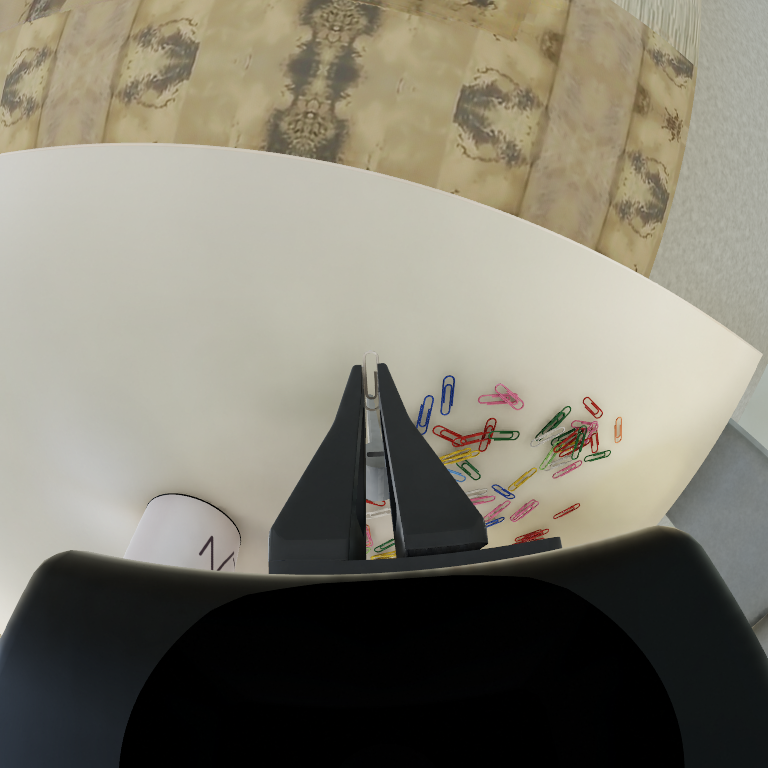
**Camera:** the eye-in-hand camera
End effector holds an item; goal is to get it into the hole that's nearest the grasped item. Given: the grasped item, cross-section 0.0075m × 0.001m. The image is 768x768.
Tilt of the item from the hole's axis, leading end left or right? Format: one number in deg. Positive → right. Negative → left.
3
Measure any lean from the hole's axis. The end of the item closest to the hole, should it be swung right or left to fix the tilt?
It should be swung left.
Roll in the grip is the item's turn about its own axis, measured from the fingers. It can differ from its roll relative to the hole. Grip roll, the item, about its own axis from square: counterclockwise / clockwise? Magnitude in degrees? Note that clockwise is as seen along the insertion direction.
Clockwise, 1°
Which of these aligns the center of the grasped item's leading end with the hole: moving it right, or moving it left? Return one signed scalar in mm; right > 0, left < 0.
2.1
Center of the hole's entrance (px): [377, 454]
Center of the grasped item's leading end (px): [372, 411]
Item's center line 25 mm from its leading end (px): [369, 356]
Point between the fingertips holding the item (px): [369, 372]
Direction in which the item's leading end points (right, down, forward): [0.04, 0.88, 0.47]
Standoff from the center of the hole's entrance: 23.2 mm
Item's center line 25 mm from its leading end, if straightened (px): [372, 356]
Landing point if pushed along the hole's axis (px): [373, 454]
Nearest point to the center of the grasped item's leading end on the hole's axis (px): [377, 410]
